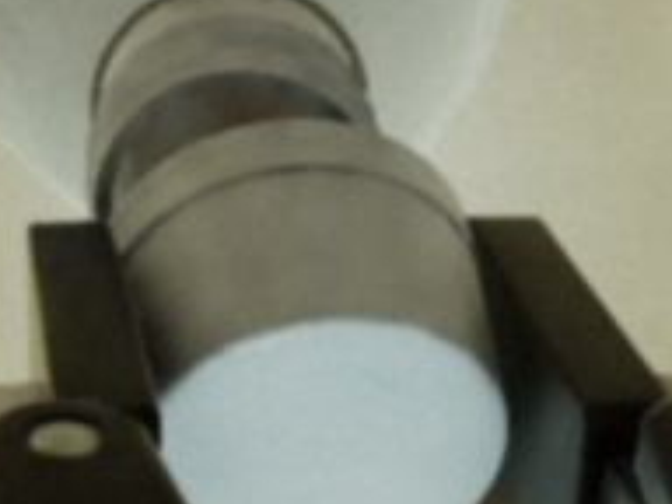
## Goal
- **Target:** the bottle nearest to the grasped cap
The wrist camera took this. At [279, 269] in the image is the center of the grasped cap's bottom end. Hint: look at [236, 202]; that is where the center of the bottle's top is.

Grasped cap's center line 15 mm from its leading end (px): [305, 388]
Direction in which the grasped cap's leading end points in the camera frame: [-0.03, -0.64, 0.77]
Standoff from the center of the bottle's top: 4 mm
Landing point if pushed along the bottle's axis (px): [277, 250]
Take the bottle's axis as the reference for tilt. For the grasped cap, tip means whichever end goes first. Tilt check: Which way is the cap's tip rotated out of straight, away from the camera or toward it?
The tip is rotated 12° toward the camera.
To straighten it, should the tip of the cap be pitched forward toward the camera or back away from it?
The tip should be pitched back away from the camera.
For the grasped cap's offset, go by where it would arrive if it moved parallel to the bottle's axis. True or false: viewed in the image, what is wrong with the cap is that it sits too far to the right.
True
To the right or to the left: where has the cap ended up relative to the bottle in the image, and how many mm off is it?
To the right, 3 mm
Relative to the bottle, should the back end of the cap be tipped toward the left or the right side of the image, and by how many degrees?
Toward the left side, 4 degrees
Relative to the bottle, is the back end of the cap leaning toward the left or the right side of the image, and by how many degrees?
Toward the right side, 4 degrees
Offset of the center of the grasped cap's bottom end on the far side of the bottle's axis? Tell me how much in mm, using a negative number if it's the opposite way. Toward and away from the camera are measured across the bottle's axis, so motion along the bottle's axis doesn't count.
+5
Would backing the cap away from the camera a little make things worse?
Yes
